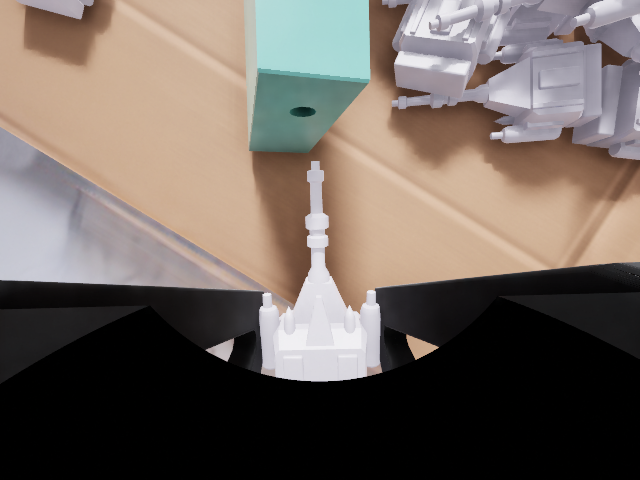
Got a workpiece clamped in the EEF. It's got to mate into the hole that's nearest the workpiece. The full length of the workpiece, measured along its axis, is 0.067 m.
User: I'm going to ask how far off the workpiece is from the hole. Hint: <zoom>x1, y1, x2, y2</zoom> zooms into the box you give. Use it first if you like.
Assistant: <zoom>220, 80, 420, 280</zoom>
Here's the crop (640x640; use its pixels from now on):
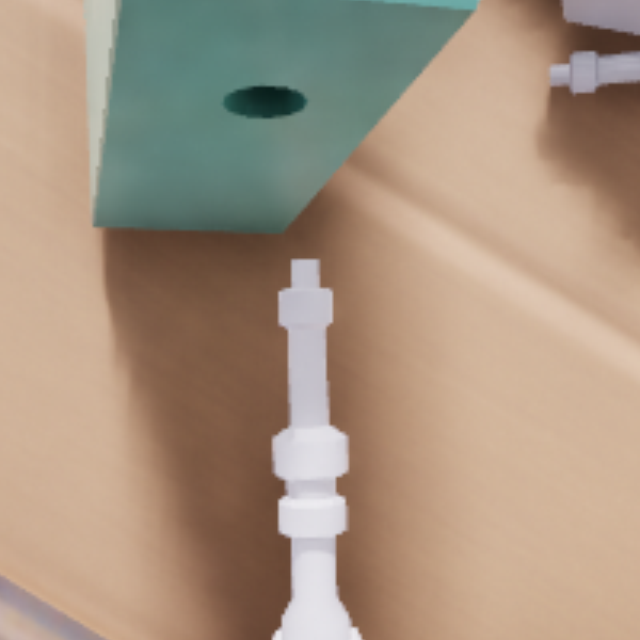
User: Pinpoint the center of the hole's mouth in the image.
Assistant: (265, 102)
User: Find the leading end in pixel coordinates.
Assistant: (304, 259)
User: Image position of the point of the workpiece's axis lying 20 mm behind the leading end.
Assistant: (311, 501)
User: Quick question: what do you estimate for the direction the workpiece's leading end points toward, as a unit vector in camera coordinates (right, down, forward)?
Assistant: [-0.03, -0.98, -0.22]
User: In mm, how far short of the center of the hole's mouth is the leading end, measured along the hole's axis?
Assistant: 12 mm
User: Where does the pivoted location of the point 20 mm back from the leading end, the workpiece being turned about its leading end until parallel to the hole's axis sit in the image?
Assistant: (310, 506)
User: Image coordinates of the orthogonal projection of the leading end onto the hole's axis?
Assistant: (269, 253)
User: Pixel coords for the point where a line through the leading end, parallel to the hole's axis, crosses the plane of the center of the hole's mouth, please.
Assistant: (300, 112)
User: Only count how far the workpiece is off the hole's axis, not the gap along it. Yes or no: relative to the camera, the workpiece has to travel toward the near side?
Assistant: Yes
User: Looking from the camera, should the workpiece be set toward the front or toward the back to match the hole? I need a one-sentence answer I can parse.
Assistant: It should be set toward the front.
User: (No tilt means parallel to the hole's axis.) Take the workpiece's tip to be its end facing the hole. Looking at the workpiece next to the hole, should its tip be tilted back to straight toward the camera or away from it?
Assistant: Its tip should be tilted back away from the camera.
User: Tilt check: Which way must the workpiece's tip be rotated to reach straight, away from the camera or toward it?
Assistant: The tip must be rotated 11° away from the camera.
